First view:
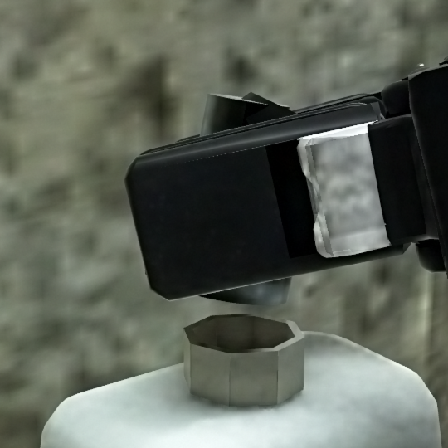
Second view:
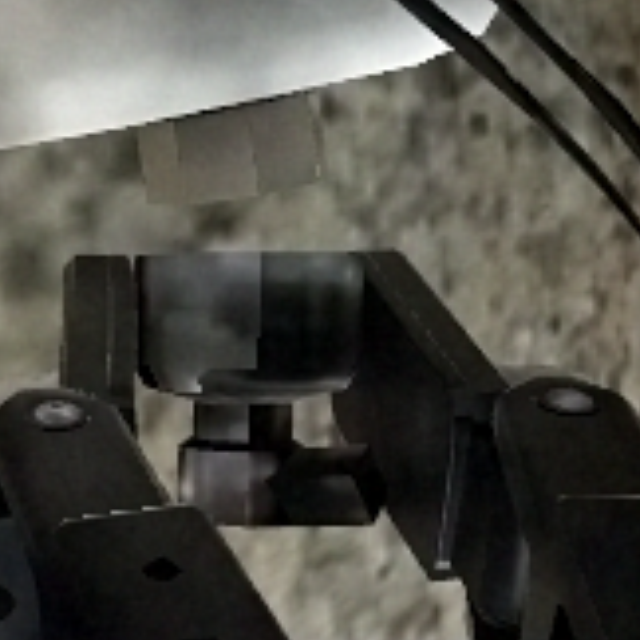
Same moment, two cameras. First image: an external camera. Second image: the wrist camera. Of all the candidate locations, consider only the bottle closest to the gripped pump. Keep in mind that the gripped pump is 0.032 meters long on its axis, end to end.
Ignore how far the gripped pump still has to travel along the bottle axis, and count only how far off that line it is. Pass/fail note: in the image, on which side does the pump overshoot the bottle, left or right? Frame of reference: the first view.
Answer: Left

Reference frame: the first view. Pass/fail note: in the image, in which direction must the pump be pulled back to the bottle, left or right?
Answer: Right

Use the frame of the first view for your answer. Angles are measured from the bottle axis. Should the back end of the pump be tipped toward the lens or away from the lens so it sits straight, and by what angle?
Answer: Toward the lens, 10°

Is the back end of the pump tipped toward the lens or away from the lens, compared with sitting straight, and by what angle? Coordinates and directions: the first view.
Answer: Away from the lens, 10°

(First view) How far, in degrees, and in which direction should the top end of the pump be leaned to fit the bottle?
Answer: 9° to the left

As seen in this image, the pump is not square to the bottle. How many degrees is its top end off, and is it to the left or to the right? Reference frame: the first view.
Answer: 9 degrees, to the right

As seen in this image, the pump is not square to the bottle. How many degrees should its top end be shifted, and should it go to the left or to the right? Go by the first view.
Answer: 9 degrees, to the left
